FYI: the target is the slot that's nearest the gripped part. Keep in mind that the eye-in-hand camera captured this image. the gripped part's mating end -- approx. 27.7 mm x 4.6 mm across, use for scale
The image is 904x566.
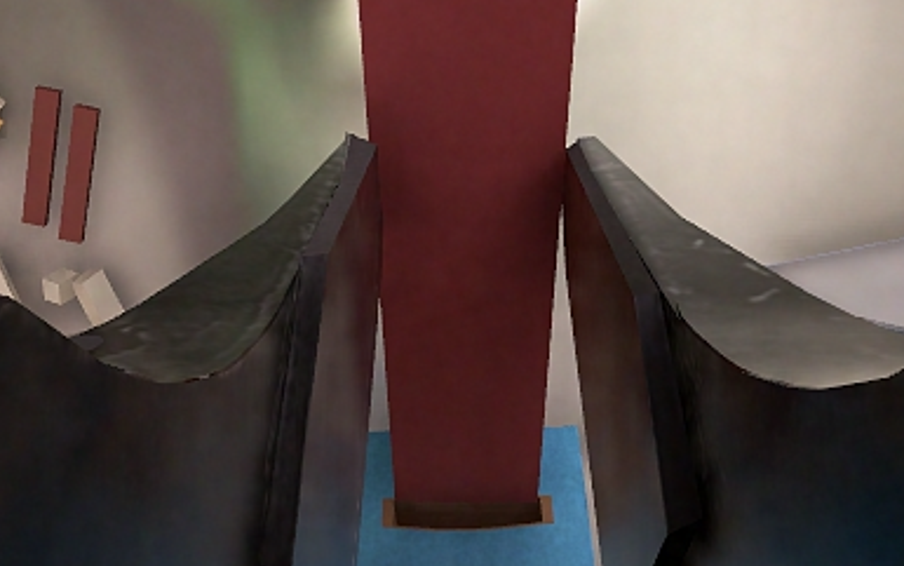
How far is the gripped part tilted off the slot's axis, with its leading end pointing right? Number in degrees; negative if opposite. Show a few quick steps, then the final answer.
Leading end at (466, 493)
50 mm back along its center line: (463, 314)
If it were straight, that would be at (458, 346)
The difference has a component of 6.6 px right
At about 6.18 px/mm, that's 6.6 / 6.18 = 1.1 mm
Its tail end leans asin(1.1 / 50) = 1° that way, so its leading end points left
=> -1
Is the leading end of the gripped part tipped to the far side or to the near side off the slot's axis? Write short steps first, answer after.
If it were straight, the gripped part would be seen about 26° from end-on
It's seen about 33° from end-on
Its tail end leans 33 - 26 = 7° to the far side, so its leading end points to the near side
=> Near side
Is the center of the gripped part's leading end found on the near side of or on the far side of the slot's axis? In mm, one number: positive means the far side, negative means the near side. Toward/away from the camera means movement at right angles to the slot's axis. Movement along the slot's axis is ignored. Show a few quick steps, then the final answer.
Leading end at (466, 493), slot at (467, 513)
Gap along the axis ≈ 4.2 mm
Pushed straight in, it lands at (466, 503)
Its miss has a component of 10.2 px to the far side
Scale that way ≈ 4.97 px/mm
Offset = 10.2 / 4.97 = 2.1 mm
=> 2.1
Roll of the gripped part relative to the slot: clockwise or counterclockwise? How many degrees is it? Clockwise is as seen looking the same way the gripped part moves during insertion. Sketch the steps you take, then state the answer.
Across its leading end, its midline runs from (395, 492) to (537, 493)
Matched to the slot, that would run from (395, 494) to (537, 492)
So it's rolled about 1° clockwise
=> 1 degree clockwise
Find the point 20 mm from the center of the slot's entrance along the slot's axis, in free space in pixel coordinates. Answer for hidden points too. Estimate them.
(464, 463)
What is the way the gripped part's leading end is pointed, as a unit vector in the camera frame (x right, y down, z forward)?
[0.04, 0.81, 0.59]
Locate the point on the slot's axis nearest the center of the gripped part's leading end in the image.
(466, 503)
